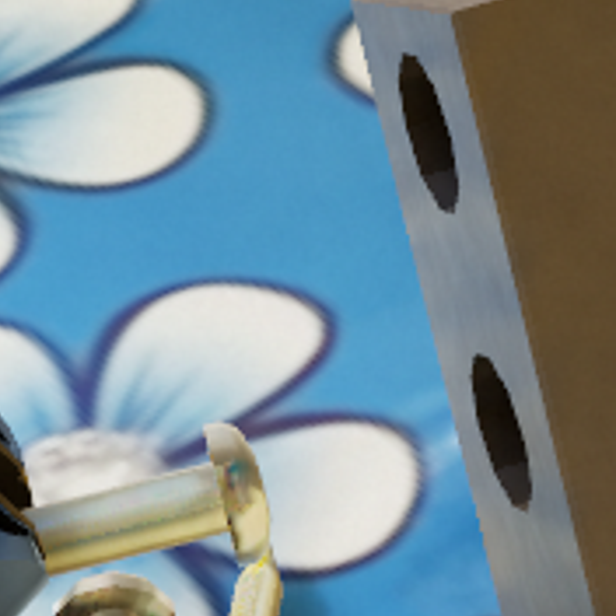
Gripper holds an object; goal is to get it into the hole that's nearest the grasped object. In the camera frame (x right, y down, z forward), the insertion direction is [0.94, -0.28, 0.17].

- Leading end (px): (263, 486)
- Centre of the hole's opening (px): (501, 432)
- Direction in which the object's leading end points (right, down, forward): [0.97, -0.25, 0.00]
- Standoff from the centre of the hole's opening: 20 mm
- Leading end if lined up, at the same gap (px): (264, 503)
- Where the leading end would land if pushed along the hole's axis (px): (501, 415)
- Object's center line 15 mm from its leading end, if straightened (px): (81, 540)

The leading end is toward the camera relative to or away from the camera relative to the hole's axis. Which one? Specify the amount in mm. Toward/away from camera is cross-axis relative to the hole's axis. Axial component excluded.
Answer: Toward, 2 mm

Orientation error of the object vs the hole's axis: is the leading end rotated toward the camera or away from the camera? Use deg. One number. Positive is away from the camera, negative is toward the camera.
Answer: -10.0

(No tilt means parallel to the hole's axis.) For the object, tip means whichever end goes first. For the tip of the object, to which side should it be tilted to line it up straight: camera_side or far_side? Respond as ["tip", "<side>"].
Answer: ["tip", "far_side"]
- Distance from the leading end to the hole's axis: 2 mm
